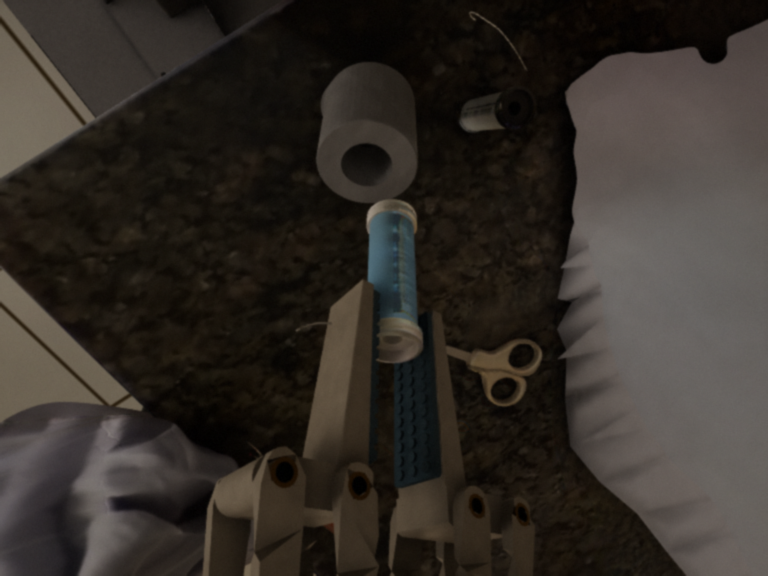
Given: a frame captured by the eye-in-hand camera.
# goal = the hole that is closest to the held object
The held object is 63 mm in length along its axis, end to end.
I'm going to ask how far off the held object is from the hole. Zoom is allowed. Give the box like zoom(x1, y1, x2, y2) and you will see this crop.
zoom(240, 120, 570, 450)
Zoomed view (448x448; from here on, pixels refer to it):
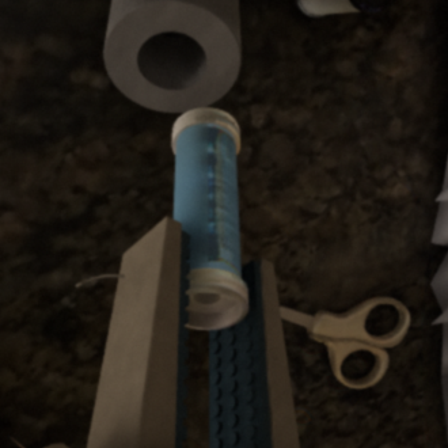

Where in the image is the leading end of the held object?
(206, 132)

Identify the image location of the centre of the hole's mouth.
(172, 62)

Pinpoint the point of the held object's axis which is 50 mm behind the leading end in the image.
(206, 273)

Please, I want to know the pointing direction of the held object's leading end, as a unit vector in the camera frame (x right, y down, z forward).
[0.01, -0.80, 0.60]

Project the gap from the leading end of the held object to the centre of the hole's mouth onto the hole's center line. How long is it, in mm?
31 mm

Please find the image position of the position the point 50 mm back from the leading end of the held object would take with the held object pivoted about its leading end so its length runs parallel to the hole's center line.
(205, 273)

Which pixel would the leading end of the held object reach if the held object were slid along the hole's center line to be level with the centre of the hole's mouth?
(206, 66)

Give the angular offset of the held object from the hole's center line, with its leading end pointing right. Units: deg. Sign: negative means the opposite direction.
0

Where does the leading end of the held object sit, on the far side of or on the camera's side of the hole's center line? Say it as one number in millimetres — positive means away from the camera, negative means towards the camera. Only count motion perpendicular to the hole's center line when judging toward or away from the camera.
1

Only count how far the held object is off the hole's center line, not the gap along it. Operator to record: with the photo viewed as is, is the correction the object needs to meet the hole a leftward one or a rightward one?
Leftward

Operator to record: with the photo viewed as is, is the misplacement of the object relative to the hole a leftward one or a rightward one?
Rightward
